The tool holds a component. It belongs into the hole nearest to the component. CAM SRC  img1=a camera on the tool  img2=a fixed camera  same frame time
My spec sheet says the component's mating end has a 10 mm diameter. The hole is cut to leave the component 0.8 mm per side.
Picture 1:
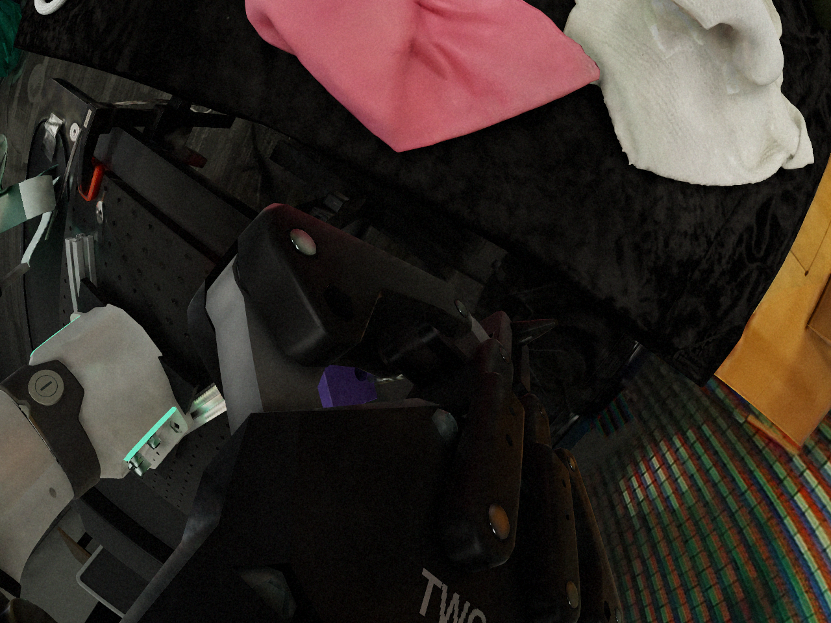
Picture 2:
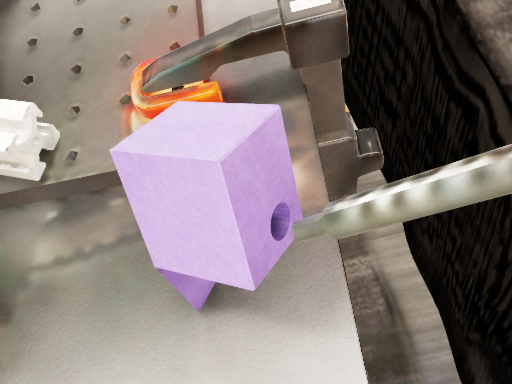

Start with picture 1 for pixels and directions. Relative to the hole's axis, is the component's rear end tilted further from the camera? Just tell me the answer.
No

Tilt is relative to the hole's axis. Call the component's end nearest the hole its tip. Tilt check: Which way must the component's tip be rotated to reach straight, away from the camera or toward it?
The tip must be rotated 24° toward the camera.
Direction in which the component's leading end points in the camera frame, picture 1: [-0.51, 0.27, 0.81]
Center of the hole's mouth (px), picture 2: x=280, y=221
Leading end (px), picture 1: x=371, y=378
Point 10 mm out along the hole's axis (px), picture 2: x=310, y=226

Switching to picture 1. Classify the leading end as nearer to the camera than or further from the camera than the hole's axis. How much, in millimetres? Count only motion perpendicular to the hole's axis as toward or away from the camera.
1.7 mm nearer

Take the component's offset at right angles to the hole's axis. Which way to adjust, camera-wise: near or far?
Far.
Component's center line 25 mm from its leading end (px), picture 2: x=373, y=209
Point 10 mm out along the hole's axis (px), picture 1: x=372, y=370
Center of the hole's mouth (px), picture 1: x=360, y=372

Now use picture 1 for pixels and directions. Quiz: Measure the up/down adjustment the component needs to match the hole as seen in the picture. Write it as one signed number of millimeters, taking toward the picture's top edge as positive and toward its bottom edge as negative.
+5.1 mm

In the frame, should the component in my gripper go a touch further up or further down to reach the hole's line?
up
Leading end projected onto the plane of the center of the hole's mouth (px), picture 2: x=271, y=226
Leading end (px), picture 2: x=298, y=231
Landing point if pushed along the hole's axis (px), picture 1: x=360, y=380

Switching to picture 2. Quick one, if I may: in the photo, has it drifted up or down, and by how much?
Down, 1.9 mm

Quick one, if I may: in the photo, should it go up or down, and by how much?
Up, 1.9 mm
